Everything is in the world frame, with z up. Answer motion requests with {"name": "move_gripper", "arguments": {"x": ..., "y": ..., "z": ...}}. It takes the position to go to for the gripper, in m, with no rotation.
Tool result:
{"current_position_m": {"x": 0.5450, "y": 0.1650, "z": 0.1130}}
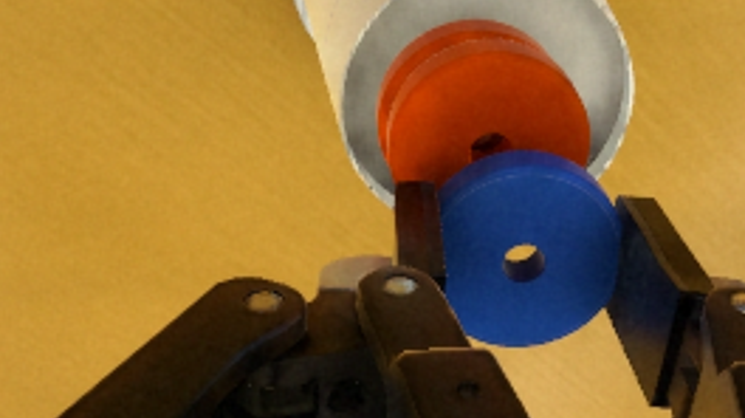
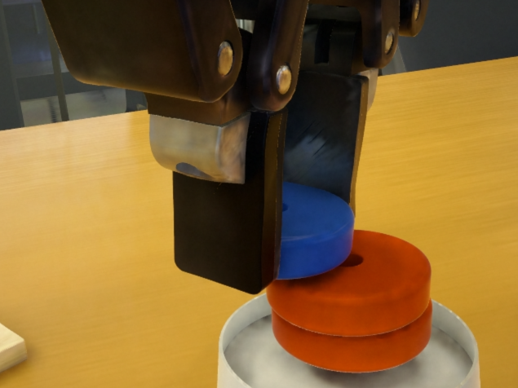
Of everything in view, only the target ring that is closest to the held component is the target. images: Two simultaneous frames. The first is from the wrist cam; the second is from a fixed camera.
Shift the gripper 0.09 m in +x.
{"name": "move_gripper", "arguments": {"x": 0.6350, "y": 0.1650, "z": 0.1130}}
